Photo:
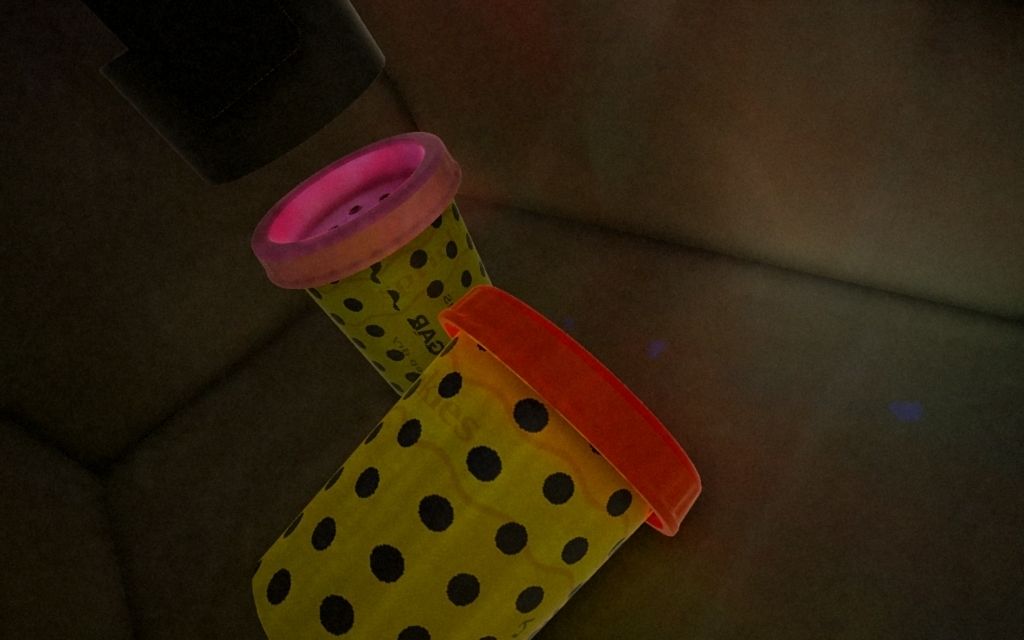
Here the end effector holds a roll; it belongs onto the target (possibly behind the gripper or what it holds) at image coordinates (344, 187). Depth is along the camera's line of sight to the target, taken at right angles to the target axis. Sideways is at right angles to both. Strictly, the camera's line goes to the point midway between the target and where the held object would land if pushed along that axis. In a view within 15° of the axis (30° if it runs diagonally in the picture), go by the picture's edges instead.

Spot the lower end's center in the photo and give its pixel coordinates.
[295, 118]
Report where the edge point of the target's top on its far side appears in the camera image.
[328, 163]
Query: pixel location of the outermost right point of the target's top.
[436, 133]
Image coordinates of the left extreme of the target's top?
[248, 243]
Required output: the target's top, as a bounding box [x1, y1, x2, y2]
[249, 130, 440, 255]
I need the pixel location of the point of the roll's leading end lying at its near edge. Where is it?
[309, 140]
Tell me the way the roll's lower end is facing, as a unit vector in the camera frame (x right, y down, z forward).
[0.45, 0.66, 0.60]
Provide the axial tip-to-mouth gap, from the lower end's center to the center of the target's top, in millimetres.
17.7
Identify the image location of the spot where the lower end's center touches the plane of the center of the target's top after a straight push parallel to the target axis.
[341, 189]
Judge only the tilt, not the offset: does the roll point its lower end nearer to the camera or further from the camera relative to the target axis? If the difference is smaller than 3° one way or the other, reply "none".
none
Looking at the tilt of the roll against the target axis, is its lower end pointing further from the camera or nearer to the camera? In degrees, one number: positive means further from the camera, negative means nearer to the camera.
1
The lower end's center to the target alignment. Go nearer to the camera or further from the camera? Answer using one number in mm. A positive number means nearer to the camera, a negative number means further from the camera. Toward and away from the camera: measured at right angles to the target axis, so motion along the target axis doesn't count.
-0.1
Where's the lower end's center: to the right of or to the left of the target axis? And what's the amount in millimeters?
0.8 mm left
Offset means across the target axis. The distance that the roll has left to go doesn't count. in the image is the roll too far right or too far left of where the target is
too far left
